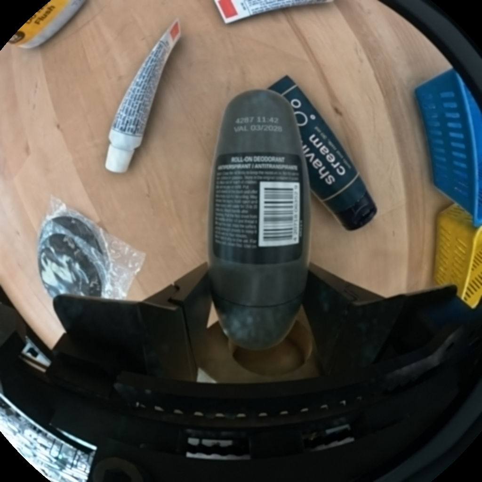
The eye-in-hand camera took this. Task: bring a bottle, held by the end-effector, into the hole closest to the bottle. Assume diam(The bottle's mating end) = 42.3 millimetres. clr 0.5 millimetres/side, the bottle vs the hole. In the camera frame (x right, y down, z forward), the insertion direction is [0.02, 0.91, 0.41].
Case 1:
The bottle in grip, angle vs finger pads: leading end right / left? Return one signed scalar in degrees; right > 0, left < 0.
0
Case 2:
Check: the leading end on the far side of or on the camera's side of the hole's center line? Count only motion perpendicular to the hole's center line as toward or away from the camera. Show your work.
Leading end at (256, 330), hole at (270, 340)
Gap along the axis ≈ 2.2 mm
Pushed straight in, it lands at (256, 333)
Its miss has a component of 6.4 px away from the camera
Scale that way ≈ 1.41 px/mm
Offset = 6.4 / 1.41 = 4.5 mm
Final answer: Far side
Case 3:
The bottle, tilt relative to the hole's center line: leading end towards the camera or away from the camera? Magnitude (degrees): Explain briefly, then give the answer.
Leading end at (256, 330)
50 mm back along its center line: (258, 239)
If it were straight, that would be at (258, 244)
The difference has a component of 6.9 px away from the camera
At about 1.0 px/mm, that's 6.9 / 1.0 = 6.9 mm
Its rear end leans asin(6.9 / 50) = 8° that way, so its leading end points towards the camera
Final answer: 8° towards
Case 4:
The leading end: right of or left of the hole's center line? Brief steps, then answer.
Leading end at (256, 330), hole at (270, 340)
Gap along the axis ≈ 2.2 mm
Pushed straight in, it lands at (256, 333)
Its miss has a component of 15.3 px left
Scale that way ≈ 1.9 px/mm
Offset = 15.3 / 1.9 = 8.1 mm
Final answer: Left
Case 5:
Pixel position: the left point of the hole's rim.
(229, 337)
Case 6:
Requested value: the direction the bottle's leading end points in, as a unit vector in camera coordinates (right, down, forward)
[0.01, 0.96, 0.28]
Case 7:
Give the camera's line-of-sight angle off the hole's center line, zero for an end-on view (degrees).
39
